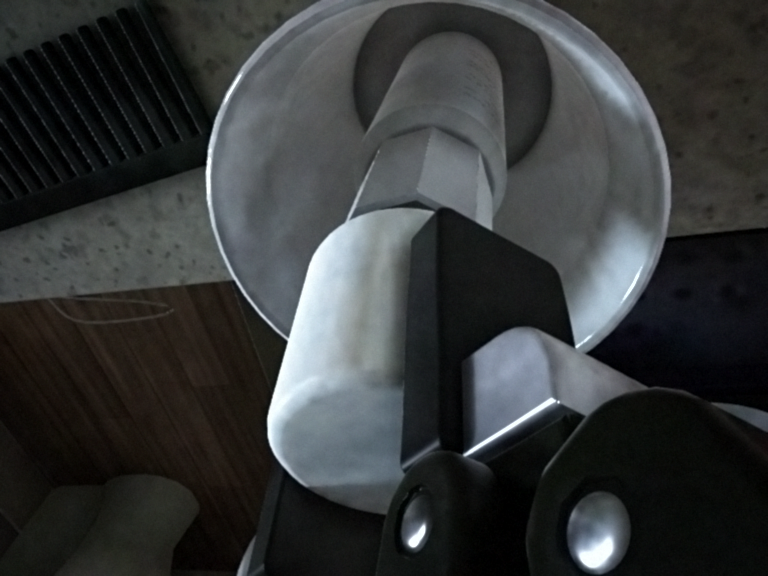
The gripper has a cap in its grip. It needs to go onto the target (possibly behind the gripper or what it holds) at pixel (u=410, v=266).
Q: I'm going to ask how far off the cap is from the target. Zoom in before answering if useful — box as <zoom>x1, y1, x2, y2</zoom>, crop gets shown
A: <zoom>180, 100, 560, 480</zoom>
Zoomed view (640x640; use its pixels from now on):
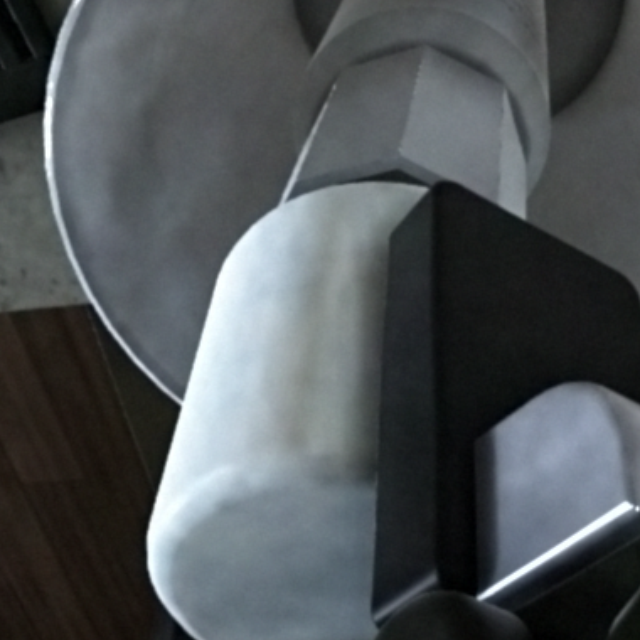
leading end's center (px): [384, 312]
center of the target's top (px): [388, 279]
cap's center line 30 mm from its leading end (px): [357, 561]
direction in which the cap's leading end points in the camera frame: [0.10, -0.67, 0.74]
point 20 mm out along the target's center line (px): [363, 397]
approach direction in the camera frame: [0.15, -0.56, 0.81]
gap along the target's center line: 5 mm
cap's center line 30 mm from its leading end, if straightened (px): [339, 526]
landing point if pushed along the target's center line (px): [389, 285]
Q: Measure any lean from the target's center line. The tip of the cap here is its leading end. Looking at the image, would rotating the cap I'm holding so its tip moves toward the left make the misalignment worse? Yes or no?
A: Yes
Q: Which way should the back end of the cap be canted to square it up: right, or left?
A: It should be canted left.
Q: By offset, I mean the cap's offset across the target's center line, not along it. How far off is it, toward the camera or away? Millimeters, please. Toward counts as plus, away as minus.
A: -1 mm
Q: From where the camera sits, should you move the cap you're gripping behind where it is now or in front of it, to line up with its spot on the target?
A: In front
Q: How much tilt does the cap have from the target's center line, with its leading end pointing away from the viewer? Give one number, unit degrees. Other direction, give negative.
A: -7
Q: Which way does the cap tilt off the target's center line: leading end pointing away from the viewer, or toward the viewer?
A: toward
